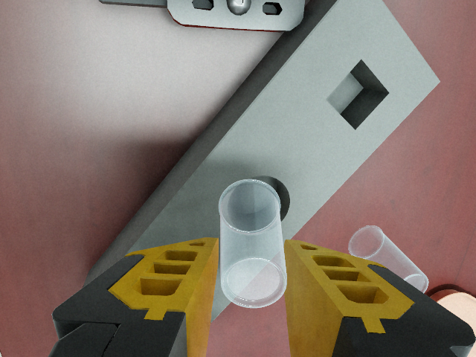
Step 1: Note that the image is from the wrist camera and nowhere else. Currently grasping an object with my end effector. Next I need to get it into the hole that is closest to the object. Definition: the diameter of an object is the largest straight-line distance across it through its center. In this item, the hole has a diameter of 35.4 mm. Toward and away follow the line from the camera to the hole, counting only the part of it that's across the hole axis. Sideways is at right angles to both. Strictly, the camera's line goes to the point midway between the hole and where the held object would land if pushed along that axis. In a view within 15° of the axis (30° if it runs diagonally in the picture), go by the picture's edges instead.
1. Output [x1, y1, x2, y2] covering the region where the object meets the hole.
[160, 110, 350, 300]
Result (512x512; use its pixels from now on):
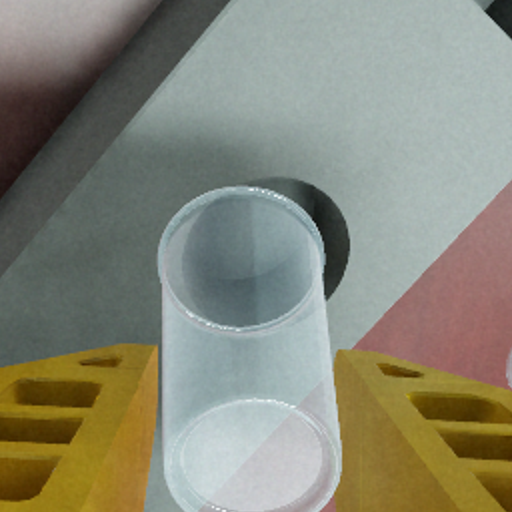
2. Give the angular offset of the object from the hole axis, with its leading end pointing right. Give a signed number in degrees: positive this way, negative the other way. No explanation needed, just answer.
+11
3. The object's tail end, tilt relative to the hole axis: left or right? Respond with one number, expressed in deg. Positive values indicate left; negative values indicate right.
+11
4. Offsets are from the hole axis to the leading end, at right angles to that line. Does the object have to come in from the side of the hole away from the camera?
No
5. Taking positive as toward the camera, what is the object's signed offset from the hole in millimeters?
+7.6 mm
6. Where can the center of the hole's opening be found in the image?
(267, 258)
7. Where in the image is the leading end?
(240, 260)
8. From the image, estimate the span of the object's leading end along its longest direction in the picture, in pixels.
167
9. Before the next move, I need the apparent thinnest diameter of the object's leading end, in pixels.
146
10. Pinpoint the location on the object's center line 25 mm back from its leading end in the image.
(245, 336)
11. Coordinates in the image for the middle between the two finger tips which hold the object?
(246, 387)
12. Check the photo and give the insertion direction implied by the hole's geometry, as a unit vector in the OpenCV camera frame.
[-0.20, -0.37, 0.91]
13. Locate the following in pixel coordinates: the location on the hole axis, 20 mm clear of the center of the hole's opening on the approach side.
(295, 307)
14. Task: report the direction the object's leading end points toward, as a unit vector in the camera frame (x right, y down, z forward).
[0.01, -0.41, 0.91]
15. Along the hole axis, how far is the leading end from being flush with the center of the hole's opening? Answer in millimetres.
8.8 mm
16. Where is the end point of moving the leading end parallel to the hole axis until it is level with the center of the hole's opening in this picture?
(230, 240)
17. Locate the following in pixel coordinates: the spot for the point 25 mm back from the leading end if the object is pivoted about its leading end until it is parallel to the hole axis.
(275, 330)
